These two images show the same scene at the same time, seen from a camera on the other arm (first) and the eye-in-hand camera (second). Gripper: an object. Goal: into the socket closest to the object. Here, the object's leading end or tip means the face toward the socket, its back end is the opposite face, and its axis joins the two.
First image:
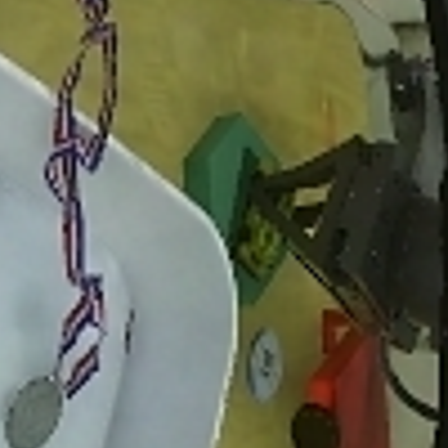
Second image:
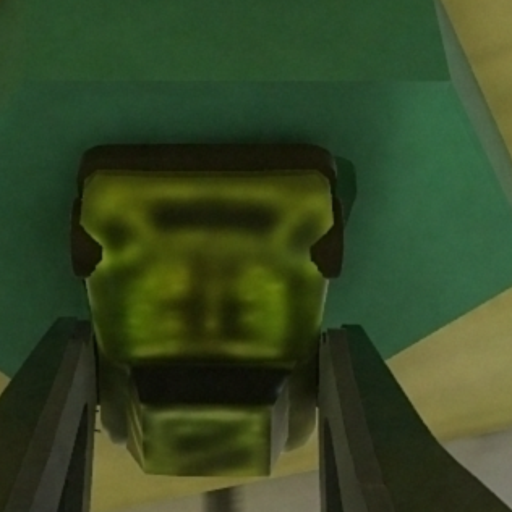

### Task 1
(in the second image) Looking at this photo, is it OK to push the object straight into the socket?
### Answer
Not yet. Tilt the object's back end 3.9° to the right and 8.0° further from the camera, pivoting on its leading end. Twist it 5.5° clockwise, as seen from its back end. Move the object 6.3 mm further from the camera. Then slide it straight in.
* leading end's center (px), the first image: [255, 219]
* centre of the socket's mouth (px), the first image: [250, 208]
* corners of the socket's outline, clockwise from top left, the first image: [244, 141], [272, 178], [254, 276], [226, 240]
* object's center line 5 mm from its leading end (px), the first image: [262, 219]
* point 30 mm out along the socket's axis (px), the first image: [291, 203]
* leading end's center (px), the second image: [207, 279]
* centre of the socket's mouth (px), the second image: [206, 275]
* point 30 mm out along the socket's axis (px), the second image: [220, 465]
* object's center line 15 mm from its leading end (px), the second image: [206, 367]
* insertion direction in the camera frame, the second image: [-0.03, -0.85, 0.53]
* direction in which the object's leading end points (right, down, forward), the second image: [0.05, -0.77, 0.64]
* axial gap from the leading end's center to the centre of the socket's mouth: 4.5 mm
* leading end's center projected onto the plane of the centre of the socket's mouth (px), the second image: [205, 253]
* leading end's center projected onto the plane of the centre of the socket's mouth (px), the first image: [249, 219]
